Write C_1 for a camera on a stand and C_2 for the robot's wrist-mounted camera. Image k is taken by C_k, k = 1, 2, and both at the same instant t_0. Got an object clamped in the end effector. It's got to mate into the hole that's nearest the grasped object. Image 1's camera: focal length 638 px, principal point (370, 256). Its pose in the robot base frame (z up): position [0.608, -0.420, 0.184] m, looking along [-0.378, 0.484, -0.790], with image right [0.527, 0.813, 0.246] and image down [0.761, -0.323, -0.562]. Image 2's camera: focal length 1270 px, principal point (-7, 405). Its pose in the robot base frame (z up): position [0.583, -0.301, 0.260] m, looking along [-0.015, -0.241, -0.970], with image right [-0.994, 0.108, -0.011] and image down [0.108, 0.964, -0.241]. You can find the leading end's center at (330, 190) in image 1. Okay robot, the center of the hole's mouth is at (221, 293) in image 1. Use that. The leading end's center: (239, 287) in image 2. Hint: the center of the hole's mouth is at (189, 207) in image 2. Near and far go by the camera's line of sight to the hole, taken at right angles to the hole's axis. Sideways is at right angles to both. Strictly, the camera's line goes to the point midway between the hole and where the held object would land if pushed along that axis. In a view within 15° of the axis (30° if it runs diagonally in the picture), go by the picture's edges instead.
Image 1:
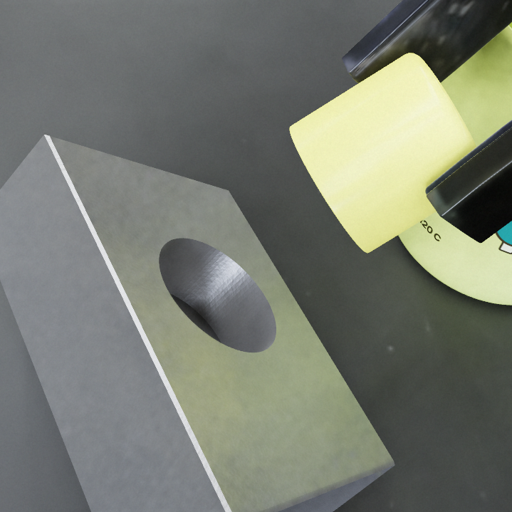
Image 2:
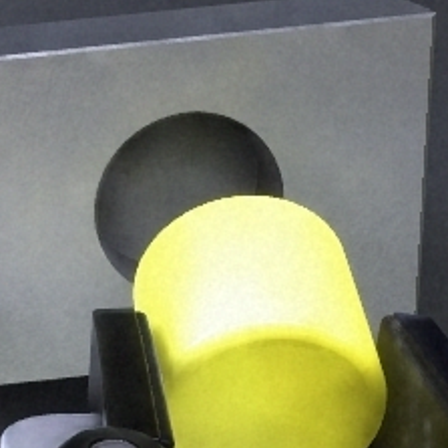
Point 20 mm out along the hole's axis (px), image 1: (280, 235)
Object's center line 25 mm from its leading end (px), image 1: (433, 126)
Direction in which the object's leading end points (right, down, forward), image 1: [-0.85, 0.51, 0.11]
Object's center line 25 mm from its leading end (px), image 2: (263, 397)
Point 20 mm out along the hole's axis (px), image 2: (214, 245)
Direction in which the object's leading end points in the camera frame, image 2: [0.02, -0.64, 0.76]
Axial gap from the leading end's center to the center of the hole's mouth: 34 mm
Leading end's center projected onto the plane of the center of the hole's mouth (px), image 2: (192, 217)
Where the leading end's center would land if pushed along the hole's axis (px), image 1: (225, 292)
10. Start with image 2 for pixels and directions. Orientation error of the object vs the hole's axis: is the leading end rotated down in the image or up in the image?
Up
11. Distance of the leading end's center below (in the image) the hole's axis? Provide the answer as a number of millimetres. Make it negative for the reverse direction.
2
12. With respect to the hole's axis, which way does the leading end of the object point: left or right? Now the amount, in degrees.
Right, 4.6°
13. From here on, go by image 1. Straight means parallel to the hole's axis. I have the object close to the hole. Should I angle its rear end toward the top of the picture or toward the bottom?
Top
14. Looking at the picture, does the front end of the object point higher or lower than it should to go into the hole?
higher
